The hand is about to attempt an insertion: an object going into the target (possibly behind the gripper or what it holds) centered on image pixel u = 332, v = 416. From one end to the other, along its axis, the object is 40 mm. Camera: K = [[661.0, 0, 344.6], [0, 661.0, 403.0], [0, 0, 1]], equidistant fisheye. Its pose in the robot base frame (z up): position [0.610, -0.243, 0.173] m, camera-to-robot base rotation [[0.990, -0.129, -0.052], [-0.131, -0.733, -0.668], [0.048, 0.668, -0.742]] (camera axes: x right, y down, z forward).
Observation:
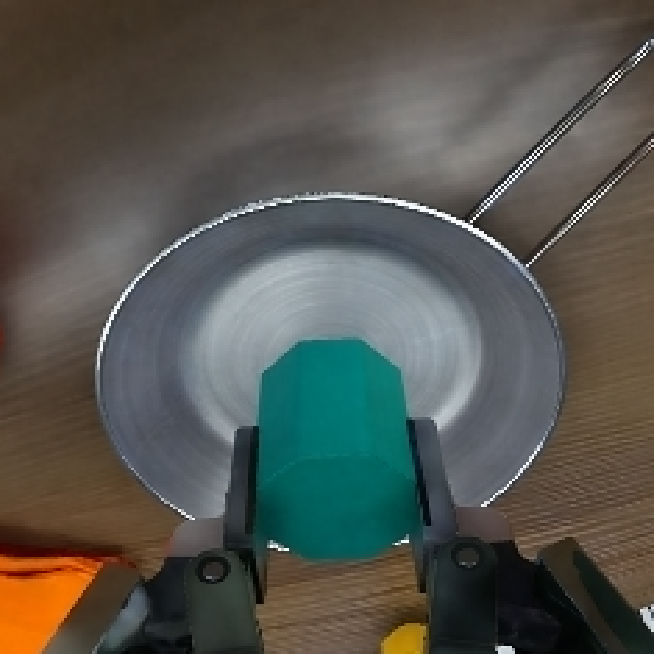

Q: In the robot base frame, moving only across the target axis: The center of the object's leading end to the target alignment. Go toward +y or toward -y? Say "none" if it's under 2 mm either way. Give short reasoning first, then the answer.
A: Move to the right ≈ -0.2 mm, along [0.99, -0.11, 0.00]
Move away from the viewer ≈ 12.2 mm, along [-0.11, -0.99, 0.00]
y: -0.2 × -0.11 + 12.2 × -0.99 = -12.1 mm
Final answer: -y

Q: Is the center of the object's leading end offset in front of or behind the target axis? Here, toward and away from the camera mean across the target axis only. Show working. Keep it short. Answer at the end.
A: Leading end at [331, 395], target at [332, 416]
Gap along the axis ≈ 4.9 mm
Pushed straight in, it lands at [331, 383]
Its miss has a component of 32.8 px toward the viewer
Scale that way ≈ 2.68 px/mm
Offset = 32.8 / 2.68 = 12.2 mm
Final answer: in front

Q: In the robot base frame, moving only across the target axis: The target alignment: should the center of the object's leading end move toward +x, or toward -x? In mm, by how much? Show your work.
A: Move to the right ≈ -0.2 mm, along [0.99, -0.11, 0.00]
Move away from the viewer ≈ 12.2 mm, along [-0.11, -0.99, 0.00]
x: -0.2 × 0.99 + 12.2 × -0.11 = -1.5 mm
Final answer: -x, 1.5 mm

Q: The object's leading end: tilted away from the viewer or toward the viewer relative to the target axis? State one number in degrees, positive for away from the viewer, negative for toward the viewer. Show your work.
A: Leading end at [331, 395]
30 mm back along its center line: [335, 479]
If it were straight, that would be at [336, 479]
The difference has a component of 0.3 px toward the viewer
At about 2.82 px/mm, that's 0.3 / 2.82 = 0.1 mm
Its rear end leans asin(0.1 / 30) = 0° that way
Final answer: 0

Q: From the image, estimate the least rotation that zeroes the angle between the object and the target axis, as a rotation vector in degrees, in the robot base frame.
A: [0, 0, 0]

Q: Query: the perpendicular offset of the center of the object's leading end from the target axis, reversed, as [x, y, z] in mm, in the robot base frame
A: [-1.5, -12.1, 0.0]

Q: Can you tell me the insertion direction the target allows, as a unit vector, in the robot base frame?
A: [0.00, 0.00, -1.00]
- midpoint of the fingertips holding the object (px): [333, 451]
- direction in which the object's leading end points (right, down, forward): [-0.04, -0.67, 0.75]
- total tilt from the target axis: 0°
